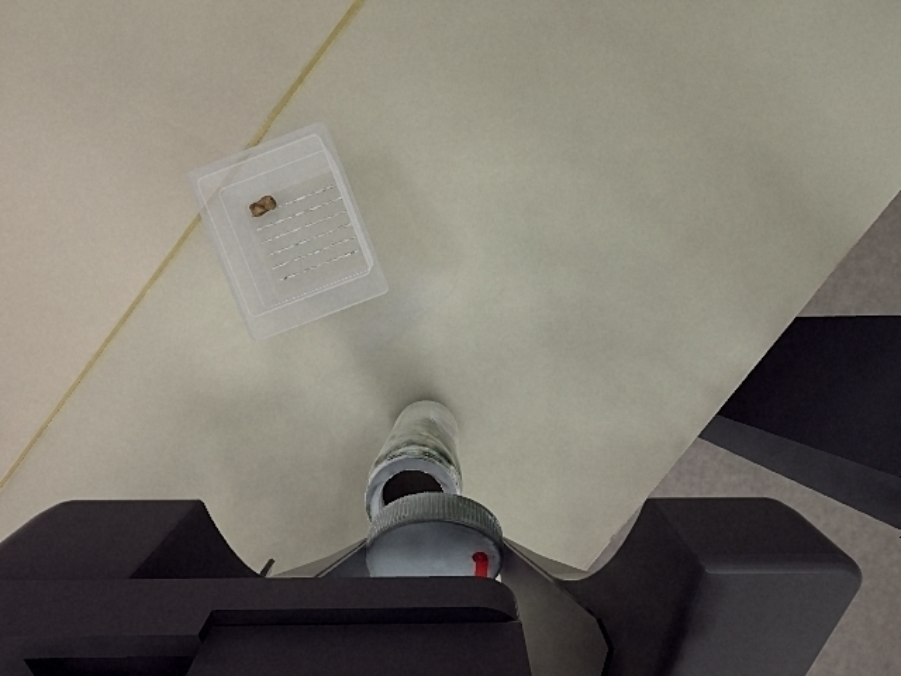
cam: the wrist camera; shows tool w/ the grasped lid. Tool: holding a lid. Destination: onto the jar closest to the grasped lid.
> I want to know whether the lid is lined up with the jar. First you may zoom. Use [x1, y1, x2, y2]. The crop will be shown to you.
[290, 380, 560, 650]
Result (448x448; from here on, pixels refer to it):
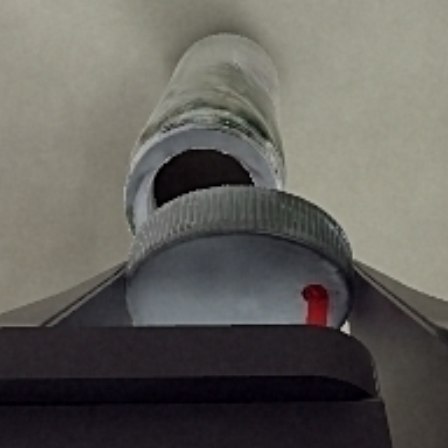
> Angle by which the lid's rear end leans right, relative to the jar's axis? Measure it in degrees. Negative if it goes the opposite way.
+3
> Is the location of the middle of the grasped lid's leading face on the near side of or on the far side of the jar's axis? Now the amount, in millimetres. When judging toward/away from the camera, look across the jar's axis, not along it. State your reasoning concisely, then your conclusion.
Leading end at x=241, y=258, jar at x=202, y=204
Gap along the axis ≈ 28.1 mm
Pushed straight on, it lands at x=244, y=199
Its miss has a component of 9.9 px to the near side
Scale that way ≈ 3.42 px/mm
Offset = 9.9 / 3.42 = 2.9 mm
Answer: Near side, 2.9 mm
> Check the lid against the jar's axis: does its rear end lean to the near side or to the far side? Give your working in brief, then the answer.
If it were straight, the lid would be seen about 32° from end-on
It's seen about 57° from end-on
Its rear end leans 57 - 32 = 25° to the far side, so its leading end points to the near side
Answer: Far side
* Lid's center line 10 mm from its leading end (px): x=239, y=301
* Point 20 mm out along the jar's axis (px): x=194, y=244
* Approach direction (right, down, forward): [-0.01, -0.04, 1.00]
